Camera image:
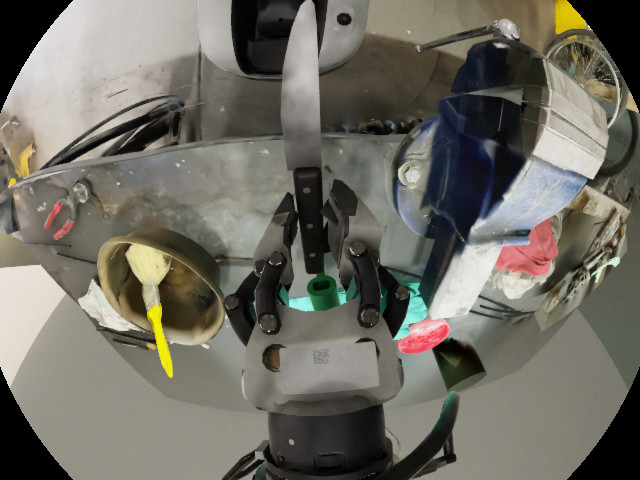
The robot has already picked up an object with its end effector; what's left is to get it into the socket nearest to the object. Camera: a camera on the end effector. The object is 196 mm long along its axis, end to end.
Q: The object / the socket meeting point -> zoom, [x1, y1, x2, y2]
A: [240, 220, 370, 350]
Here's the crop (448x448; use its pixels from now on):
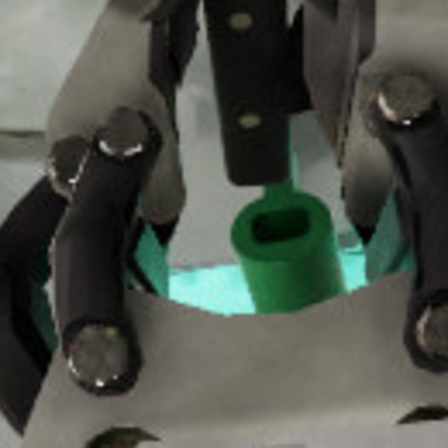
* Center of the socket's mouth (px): (280, 225)
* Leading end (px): (259, 172)
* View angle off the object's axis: 34 degrees
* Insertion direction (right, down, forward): [0.20, 0.82, 0.54]
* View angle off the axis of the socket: 47 degrees
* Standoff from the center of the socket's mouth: 28.2 mm
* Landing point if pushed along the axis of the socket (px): (280, 246)
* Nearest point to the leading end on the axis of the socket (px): (260, 151)
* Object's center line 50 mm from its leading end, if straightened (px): (213, 7)
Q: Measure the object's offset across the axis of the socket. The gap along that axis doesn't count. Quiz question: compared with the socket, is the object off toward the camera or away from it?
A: Toward it
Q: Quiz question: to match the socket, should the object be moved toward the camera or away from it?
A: Away from it
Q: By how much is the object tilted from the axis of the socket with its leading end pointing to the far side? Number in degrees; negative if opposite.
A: 17
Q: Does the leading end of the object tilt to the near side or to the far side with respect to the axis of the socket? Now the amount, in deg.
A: Far side, 17 degrees
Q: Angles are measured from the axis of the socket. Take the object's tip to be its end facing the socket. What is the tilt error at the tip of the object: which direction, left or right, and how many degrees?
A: Left, 6°
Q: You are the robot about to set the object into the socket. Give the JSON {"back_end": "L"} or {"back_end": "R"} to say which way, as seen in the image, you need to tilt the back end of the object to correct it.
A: {"back_end": "L"}
